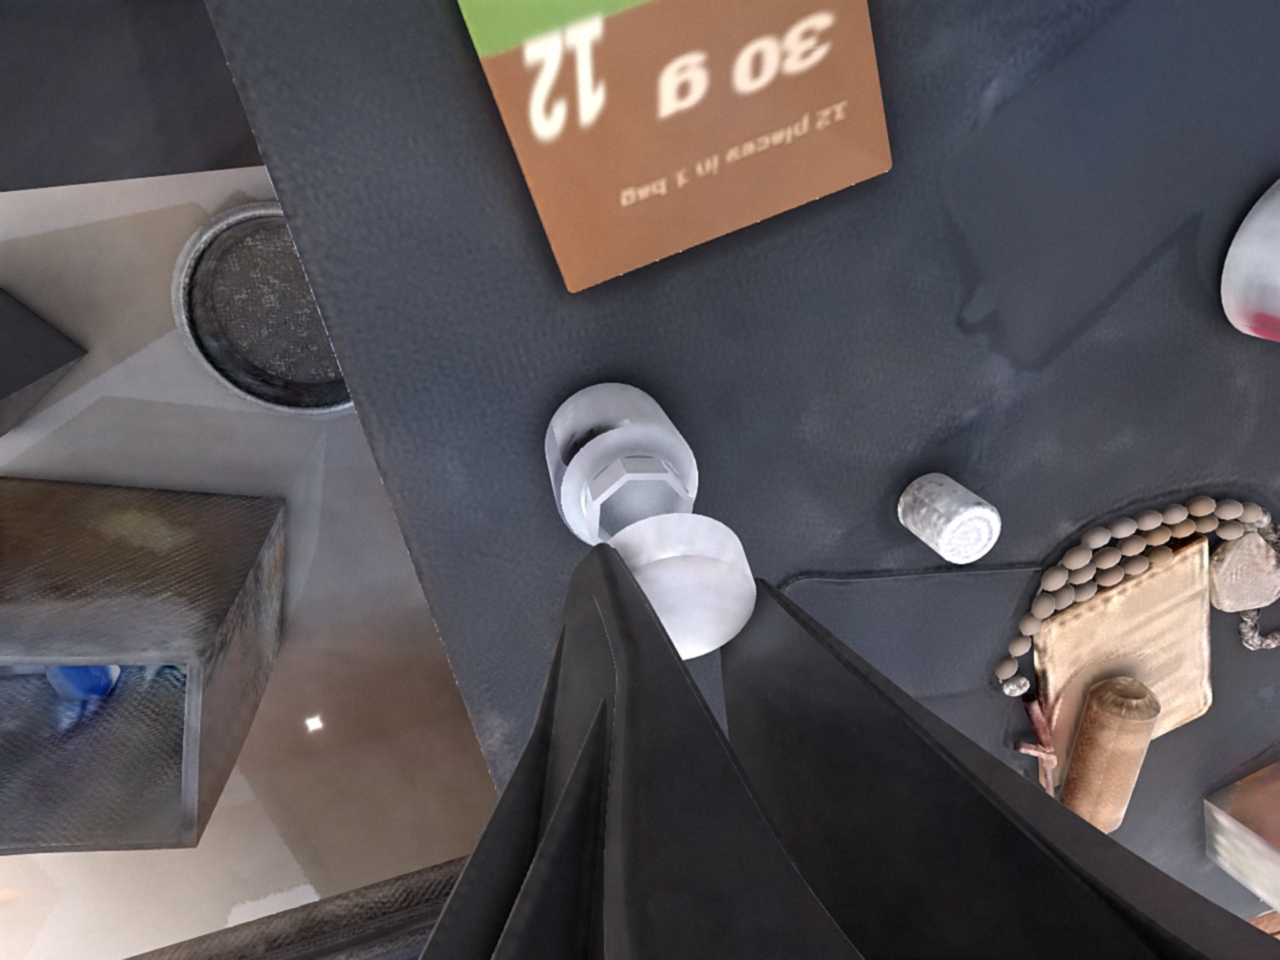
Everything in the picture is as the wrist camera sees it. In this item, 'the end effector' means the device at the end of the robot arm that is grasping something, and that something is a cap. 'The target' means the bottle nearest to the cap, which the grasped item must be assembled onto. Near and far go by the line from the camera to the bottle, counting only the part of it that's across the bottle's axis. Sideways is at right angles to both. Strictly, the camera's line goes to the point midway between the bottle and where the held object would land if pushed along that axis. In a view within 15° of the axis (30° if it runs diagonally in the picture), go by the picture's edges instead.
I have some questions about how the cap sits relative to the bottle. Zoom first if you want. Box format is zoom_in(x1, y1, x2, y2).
zoom_in(550, 460, 810, 720)
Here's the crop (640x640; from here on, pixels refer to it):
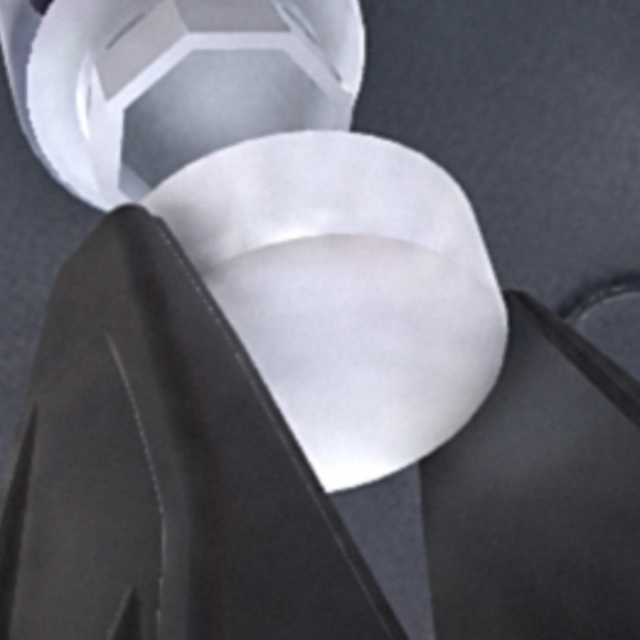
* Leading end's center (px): (288, 259)
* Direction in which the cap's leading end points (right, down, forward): [-0.13, -0.62, 0.77]
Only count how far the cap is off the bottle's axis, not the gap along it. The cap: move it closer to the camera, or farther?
Farther
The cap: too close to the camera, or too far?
Too close
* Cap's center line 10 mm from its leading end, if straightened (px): (326, 340)
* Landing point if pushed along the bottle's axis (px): (230, 136)
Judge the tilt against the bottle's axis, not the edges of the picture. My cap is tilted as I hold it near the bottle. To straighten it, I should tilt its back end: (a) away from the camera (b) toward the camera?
b
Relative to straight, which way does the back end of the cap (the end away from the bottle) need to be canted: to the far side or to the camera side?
Camera side
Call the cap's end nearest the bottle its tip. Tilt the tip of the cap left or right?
Left
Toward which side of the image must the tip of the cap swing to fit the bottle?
Left
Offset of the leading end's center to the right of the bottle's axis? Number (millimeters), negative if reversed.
0.6
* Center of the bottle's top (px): (228, 146)
